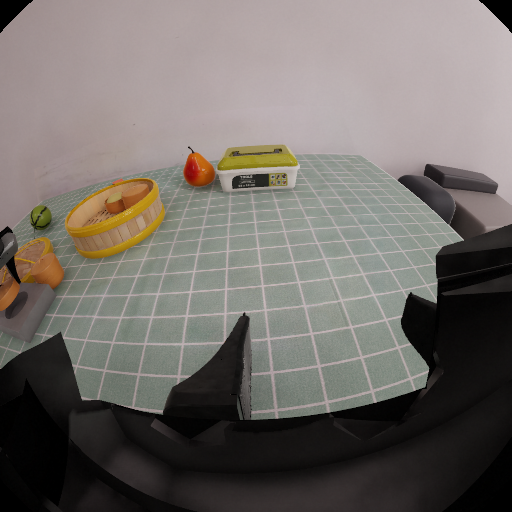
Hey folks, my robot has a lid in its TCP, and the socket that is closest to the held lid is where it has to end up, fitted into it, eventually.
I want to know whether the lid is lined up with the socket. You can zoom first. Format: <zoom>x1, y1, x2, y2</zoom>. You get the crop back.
<zoom>0, 270, 100, 370</zoom>
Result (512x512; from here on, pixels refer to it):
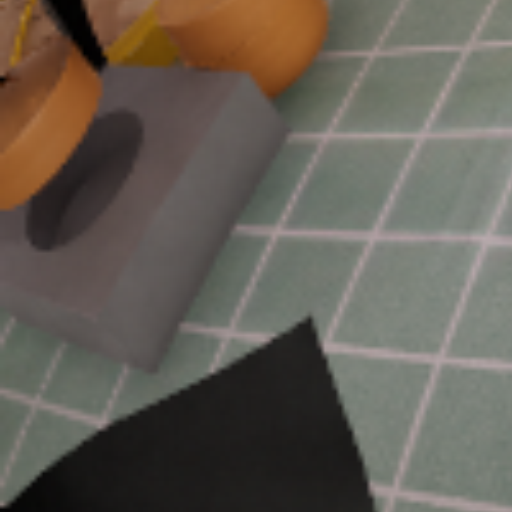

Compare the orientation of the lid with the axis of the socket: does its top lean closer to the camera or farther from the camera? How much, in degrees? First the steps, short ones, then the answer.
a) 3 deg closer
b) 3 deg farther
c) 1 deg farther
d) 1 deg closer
If it were straight, the lid would be seen about 68° from end-on
It's seen about 71° from end-on
Its top leans 71 - 68 = 3° farther from the camera, so its lower end points closer to the camera
So: b

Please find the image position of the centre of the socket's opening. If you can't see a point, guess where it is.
(82, 177)

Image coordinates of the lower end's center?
(44, 139)

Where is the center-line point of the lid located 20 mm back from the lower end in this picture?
(8, 96)

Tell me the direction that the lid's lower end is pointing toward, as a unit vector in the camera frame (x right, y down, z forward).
[0.11, 0.76, 0.64]

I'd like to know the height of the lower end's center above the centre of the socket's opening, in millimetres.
19.1 mm

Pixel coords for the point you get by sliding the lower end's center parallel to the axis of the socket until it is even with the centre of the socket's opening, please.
(76, 178)
